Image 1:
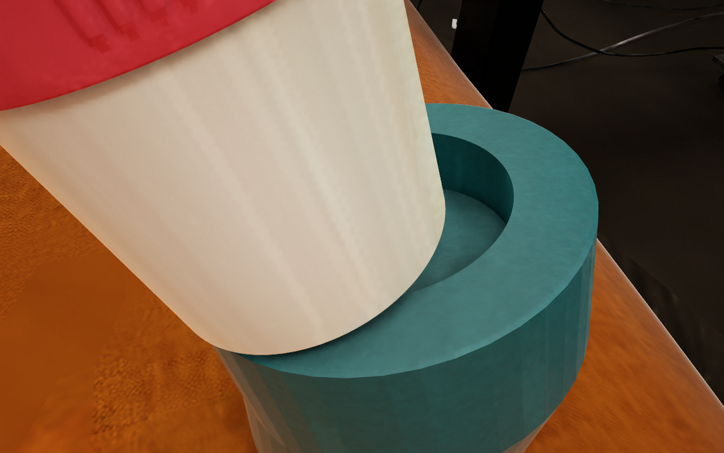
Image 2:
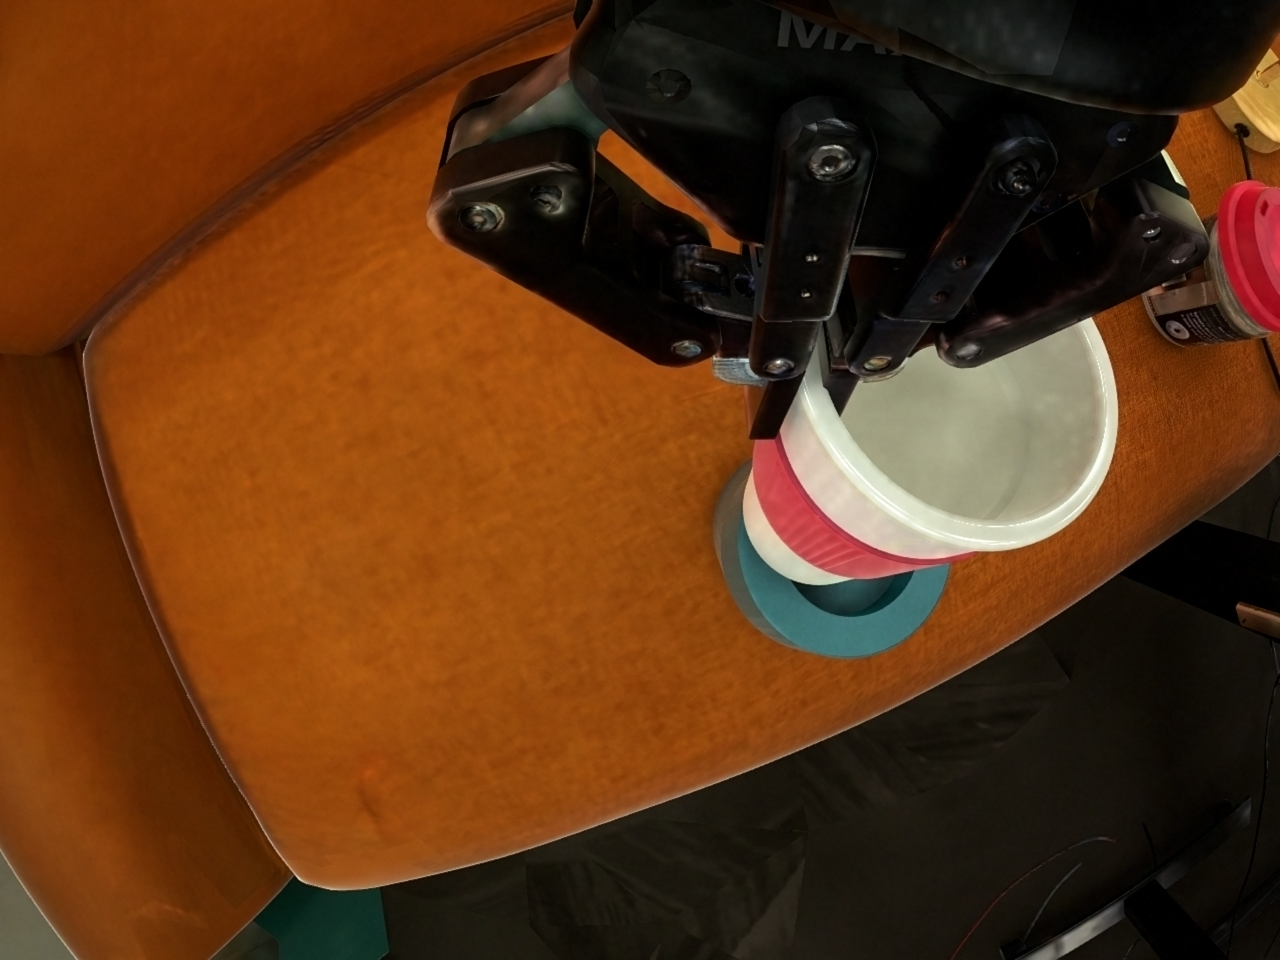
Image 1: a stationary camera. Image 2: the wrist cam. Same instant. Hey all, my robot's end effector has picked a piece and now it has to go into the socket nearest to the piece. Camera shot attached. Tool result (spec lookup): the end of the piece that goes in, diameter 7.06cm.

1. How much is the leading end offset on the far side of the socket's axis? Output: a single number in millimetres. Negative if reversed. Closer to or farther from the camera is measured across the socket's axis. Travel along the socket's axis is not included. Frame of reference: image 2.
-15.2

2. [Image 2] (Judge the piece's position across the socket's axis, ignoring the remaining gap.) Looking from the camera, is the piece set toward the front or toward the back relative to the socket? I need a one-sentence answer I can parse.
It is set toward the front.

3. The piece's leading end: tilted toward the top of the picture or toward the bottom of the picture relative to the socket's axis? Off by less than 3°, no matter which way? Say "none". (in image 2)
Down

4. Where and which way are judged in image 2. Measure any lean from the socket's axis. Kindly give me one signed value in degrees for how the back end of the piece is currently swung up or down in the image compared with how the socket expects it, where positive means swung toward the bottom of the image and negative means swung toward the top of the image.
-6°

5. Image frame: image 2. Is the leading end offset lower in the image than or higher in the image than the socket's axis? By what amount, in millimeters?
Higher, 18.4 mm

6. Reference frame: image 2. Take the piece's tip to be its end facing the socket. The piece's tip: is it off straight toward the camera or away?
Away, by 3°.
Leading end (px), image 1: [307, 234]
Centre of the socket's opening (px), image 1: [376, 201]
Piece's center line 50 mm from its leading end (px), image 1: [204, 46]
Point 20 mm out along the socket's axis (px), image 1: [361, 138]
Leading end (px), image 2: [816, 510]
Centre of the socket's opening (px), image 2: [852, 540]
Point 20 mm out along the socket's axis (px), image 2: [869, 536]
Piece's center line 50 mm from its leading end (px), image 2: [847, 480]
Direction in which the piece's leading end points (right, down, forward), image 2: [0.01, 0.27, 0.96]
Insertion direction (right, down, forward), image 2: [-0.07, 0.18, 0.98]
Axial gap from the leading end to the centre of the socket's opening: 6.6 mm
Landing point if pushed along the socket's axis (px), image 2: [812, 512]
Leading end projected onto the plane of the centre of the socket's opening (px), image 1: [314, 254]
